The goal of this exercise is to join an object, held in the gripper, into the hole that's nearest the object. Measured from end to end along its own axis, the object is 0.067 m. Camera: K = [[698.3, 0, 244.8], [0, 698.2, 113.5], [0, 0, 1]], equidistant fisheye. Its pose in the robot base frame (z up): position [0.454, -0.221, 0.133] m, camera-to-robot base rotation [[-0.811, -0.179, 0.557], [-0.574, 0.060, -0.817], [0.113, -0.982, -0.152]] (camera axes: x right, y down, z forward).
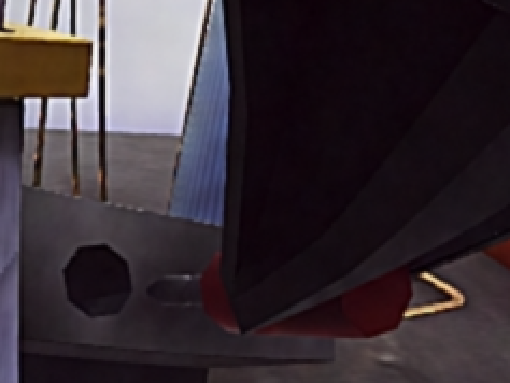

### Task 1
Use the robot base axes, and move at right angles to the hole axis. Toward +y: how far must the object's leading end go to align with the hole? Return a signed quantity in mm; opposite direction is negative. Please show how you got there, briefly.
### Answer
Move toward the bottom of the picture ≈ -4.6 mm, along [-0.48, 0.08, -0.87]
Move away from the viewer ≈ -10.4 mm, along [-0.26, -0.96, 0.06]
y: -4.6 × 0.08 + -10.4 × -0.96 = 9.6 mm
Answer: +9.6

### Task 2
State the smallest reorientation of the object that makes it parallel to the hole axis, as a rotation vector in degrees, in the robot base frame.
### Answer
[3, 5, 2]

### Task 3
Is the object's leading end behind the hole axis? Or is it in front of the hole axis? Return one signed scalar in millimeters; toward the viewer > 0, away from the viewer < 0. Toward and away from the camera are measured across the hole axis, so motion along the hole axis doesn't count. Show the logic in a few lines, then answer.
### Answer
Leading end at x=151, y=291, hole at x=98, y=280
Gap along the axis ≈ 2.6 mm
Pushed straight in, it lands at x=145, y=292
Its miss has a component of 43.3 px away from the viewer
Scale that way ≈ 4.16 px/mm
Offset = 43.3 / 4.16 = 10.4 mm
Answer: -10.4

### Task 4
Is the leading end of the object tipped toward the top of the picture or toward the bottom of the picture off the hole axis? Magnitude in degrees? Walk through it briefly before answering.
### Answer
Leading end at x=151, y=291
50 mm back along its center line: x=299, y=287
If it were straight, that would be at x=304, y=257
The difference has a component of 28.0 px toward the bottom of the picture
At about 6.38 px/mm, that's 28.0 / 6.38 = 4.4 mm
Its rear end leans asin(4.4 / 50) = 5° that way, so its leading end points toward the top of the picture
Answer: up, 5°

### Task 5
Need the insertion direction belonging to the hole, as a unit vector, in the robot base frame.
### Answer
[0.84, -0.26, -0.48]

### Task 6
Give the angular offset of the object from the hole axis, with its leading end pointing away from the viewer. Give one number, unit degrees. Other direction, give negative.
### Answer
+3

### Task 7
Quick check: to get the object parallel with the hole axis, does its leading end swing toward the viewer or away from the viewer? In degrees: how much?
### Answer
toward, 3°

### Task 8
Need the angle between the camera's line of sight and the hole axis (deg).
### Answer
25°

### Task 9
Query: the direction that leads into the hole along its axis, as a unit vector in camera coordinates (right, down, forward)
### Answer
[-0.58, 0.31, 0.75]

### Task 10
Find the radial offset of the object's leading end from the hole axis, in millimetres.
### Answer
11.4 mm
